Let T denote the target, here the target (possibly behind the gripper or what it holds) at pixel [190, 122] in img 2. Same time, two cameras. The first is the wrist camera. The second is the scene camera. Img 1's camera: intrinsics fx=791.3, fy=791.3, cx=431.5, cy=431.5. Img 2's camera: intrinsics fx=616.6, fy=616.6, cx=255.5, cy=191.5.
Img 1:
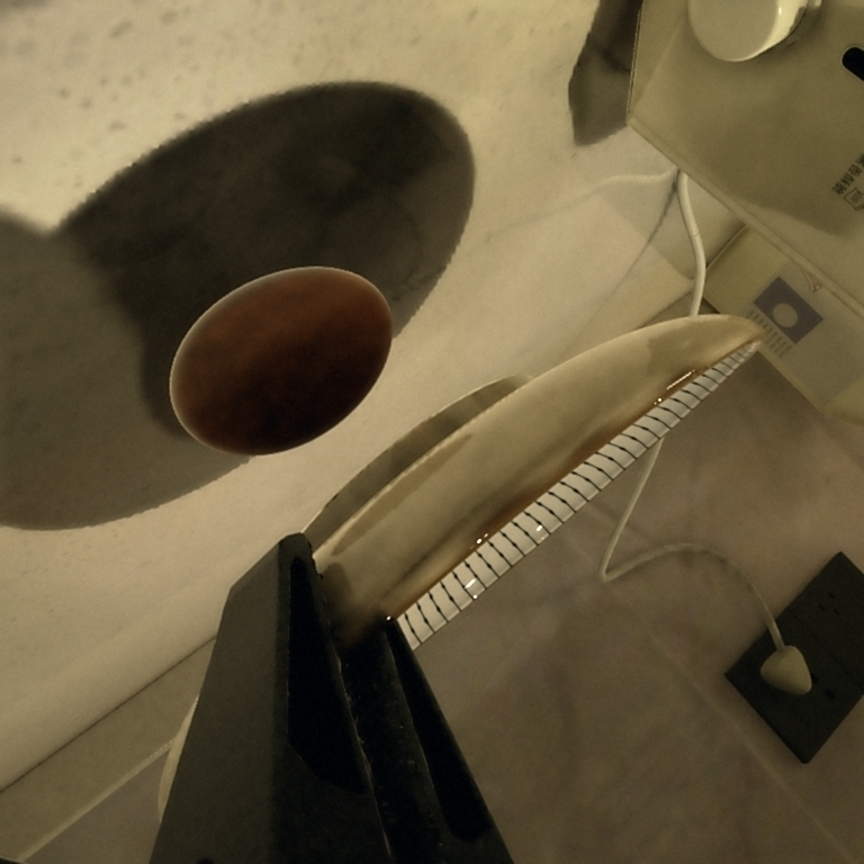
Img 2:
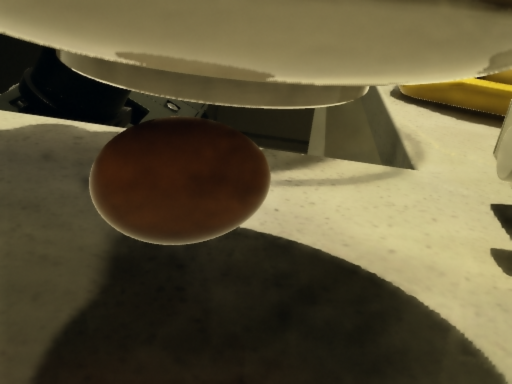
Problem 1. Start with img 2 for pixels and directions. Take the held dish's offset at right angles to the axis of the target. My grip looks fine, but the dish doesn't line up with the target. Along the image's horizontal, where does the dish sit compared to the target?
To the right of it.

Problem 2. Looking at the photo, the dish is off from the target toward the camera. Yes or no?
Yes

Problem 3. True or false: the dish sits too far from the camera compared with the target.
False

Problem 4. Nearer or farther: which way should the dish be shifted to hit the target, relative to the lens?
Farther
